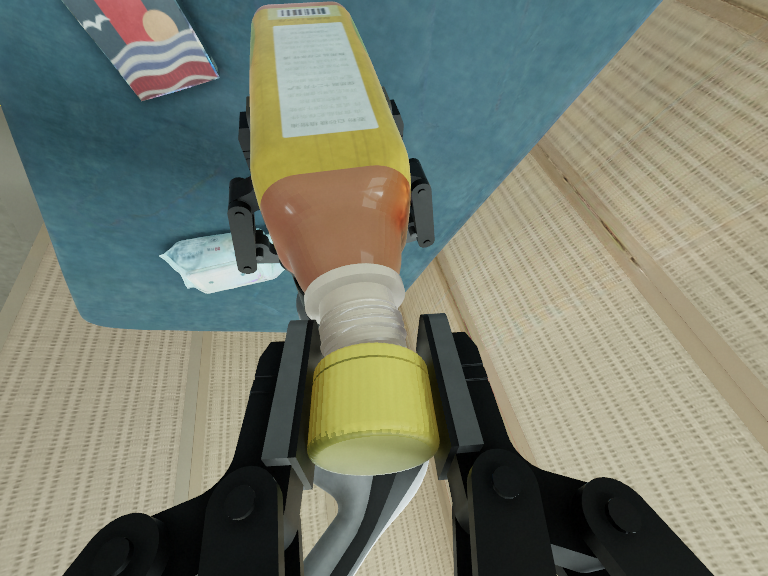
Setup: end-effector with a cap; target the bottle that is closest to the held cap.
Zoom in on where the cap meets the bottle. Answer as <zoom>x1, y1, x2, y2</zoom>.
<zoom>260, 250, 510, 500</zoom>
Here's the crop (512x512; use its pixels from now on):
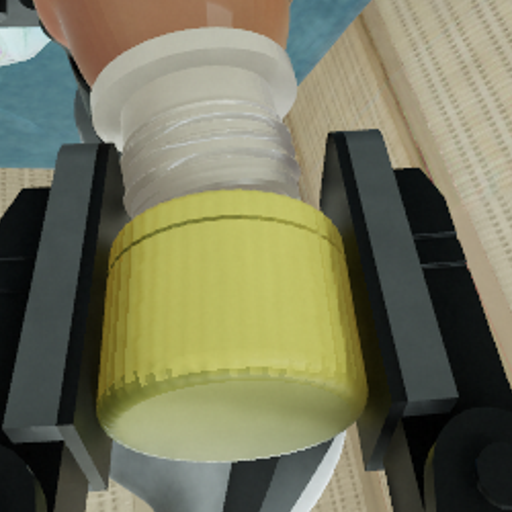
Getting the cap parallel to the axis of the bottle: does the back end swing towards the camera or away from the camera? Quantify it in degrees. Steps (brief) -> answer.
If it were straight, the cap would be seen about 72° from end-on
It's seen about 60° from end-on
Its back end leans 72 - 60 = 12° towards the camera, so its leading end points away from the camera
=> away, 12°
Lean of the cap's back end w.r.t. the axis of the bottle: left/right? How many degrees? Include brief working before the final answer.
Leading end at x=227, y=253
20 mm back along its center line: x=234, y=412
If it were straight, that would be at x=260, y=416
The difference has a component of 24.0 px left
At about 8.71 px/mm, that's 24.0 / 8.71 = 2.8 mm
Its back end leans asin(2.8 / 20) = 8° that way, so its leading end points right
=> left, 8°
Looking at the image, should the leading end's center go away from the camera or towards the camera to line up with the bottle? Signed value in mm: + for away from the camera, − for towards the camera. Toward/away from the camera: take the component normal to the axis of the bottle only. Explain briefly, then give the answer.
Leading end at x=227, y=253, bottle at x=218, y=217
Gap along the axis ≈ 7.5 mm
Pushed straight on, it lands at x=216, y=202
Its miss has a component of 15.3 px towards the camera
Scale that way ≈ 2.63 px/mm
Offset = 15.3 / 2.63 = 5.8 mm
=> 5.8
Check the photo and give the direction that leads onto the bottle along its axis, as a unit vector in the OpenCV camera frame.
[-0.22, -0.82, 0.53]
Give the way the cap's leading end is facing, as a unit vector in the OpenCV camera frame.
[-0.07, -0.71, 0.70]
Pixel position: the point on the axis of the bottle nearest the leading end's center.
x=228, y=267
